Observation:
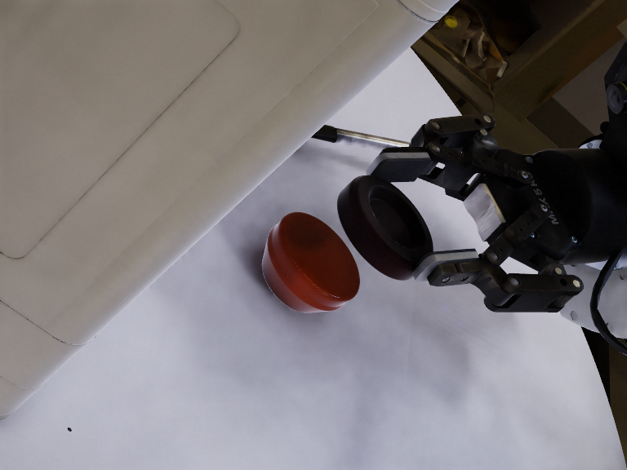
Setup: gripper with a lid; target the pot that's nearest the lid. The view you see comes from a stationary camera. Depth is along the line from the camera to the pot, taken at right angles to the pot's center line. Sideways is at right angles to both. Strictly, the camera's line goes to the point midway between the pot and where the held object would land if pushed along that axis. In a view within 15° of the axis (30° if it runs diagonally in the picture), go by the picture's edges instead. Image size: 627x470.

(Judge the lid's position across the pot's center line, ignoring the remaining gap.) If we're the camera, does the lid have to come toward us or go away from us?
away from us
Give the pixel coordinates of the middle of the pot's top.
(321, 254)
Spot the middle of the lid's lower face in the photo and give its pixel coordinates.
(376, 234)
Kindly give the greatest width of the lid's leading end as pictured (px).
112 px
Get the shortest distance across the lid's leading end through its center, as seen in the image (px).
52 px
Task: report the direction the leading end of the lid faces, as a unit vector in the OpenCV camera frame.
[-0.67, 0.55, 0.50]
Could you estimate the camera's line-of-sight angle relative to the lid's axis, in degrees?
63°
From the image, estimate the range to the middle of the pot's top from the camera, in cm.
71.8 cm
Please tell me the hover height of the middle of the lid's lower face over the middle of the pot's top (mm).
41.3 mm
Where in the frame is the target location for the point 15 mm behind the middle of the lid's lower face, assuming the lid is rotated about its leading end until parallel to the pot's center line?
(394, 219)
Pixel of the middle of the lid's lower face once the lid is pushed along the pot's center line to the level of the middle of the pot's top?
(330, 272)
